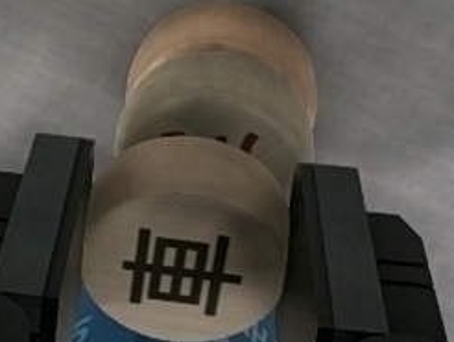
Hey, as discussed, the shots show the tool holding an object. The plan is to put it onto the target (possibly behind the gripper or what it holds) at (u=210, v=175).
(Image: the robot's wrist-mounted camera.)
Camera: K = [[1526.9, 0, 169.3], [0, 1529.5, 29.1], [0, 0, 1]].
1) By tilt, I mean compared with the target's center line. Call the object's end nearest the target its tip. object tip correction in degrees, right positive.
3
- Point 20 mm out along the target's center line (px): [195, 285]
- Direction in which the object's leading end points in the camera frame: [0.07, -0.58, 0.81]
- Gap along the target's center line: 7.7 mm
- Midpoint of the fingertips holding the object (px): [186, 251]
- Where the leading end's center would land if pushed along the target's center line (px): [194, 171]
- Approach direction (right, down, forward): [0.11, -0.54, 0.83]
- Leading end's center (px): [187, 210]
